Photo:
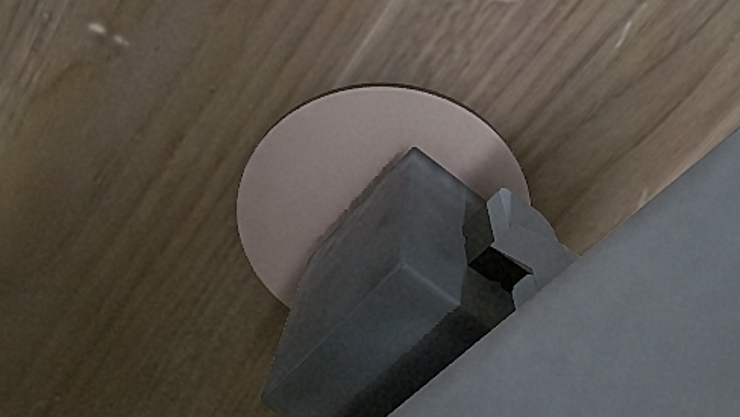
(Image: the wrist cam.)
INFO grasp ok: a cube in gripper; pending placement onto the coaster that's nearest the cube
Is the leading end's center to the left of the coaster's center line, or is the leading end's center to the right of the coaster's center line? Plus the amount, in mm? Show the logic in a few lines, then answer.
Leading end at [428, 255], coaster at [382, 225]
Gap along the axis ≈ 16.1 mm
Pushed straight on, it lands at [426, 225]
Its miss has a component of 44.3 px right
Scale that way ≈ 3.02 px/mm
Offset = 44.3 / 3.02 = 14.7 mm
Answer: 14.7 mm right
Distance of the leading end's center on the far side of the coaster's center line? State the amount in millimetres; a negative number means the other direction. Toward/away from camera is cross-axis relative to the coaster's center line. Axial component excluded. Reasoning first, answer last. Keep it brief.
Leading end at [428, 255], coaster at [382, 225]
Gap along the axis ≈ 16.1 mm
Pushed straight on, it lands at [426, 225]
Its miss has a component of 0.5 px to the near side
Scale that way ≈ 2.57 px/mm
Offset = 0.5 / 2.57 = 0.2 mm
Answer: -0.2
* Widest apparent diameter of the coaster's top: 298 px
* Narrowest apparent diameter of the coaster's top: 251 px
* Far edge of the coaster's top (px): [385, 341]
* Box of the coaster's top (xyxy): [236, 87, 532, 340]
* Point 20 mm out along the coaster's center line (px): [380, 263]
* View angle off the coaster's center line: 34°
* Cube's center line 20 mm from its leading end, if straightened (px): [432, 301]
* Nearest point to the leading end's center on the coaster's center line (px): [380, 255]
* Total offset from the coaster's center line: 14.7 mm
